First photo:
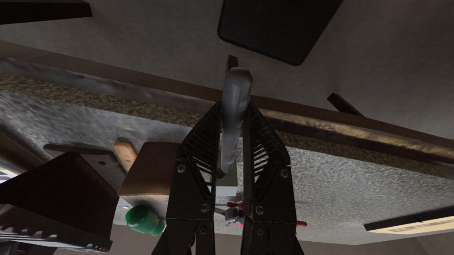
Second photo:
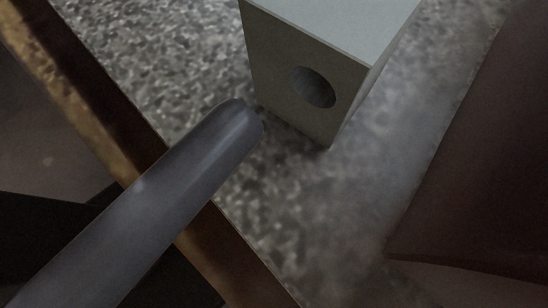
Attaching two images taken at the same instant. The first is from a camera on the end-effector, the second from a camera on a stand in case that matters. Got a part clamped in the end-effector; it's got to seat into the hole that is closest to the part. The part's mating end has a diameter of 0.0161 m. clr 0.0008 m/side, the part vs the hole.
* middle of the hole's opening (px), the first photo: [219, 172]
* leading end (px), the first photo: [226, 168]
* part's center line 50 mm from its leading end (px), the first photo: [228, 150]
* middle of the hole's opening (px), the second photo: [311, 88]
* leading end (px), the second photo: [245, 116]
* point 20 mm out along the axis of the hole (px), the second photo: [274, 135]
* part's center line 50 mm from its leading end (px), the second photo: [99, 268]
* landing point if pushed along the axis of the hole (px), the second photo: [288, 66]
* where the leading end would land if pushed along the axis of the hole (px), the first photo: [225, 175]

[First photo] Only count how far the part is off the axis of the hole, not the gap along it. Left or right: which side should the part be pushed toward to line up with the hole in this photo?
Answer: left

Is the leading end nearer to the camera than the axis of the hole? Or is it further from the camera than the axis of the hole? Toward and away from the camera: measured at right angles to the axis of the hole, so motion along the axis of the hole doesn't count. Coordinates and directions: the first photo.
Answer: nearer

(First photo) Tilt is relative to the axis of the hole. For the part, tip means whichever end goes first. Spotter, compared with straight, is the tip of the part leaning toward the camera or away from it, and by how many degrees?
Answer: Away from the camera, 8°

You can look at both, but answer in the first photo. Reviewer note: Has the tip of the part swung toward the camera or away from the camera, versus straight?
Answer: The tip has swung 8° away from the camera.
